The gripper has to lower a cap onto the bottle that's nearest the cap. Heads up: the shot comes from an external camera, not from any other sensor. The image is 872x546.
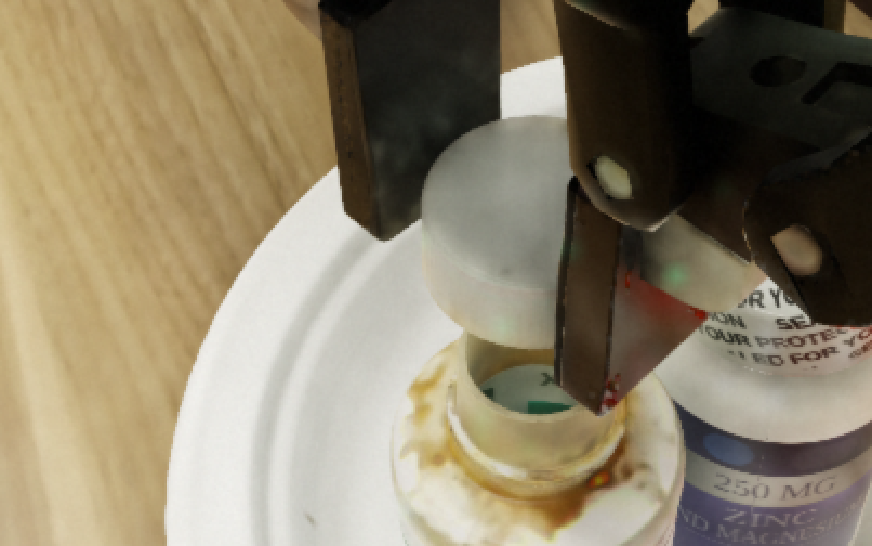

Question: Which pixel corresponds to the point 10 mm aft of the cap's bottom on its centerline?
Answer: [535, 202]
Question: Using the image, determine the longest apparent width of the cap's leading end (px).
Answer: 226
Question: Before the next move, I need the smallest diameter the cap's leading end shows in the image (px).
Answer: 178
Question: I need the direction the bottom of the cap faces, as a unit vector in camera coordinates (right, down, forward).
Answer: [0.03, 0.68, 0.73]
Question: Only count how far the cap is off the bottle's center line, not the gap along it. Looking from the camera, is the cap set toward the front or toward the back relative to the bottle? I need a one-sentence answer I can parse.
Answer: It is set toward the front.
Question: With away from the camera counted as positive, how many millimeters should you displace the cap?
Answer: 3.7 mm
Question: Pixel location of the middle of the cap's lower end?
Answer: [534, 257]
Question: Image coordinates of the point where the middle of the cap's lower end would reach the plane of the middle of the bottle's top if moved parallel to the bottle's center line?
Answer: [532, 376]
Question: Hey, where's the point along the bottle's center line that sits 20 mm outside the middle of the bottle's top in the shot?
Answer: [538, 257]
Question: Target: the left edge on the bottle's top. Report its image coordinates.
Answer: [455, 350]
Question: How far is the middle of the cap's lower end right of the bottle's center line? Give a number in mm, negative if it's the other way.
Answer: -0.5
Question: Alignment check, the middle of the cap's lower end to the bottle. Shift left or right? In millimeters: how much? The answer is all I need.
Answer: 0.5 mm right
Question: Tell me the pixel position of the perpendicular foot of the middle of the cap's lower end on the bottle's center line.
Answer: [539, 233]
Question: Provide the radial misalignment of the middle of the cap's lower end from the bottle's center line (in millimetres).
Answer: 3.8
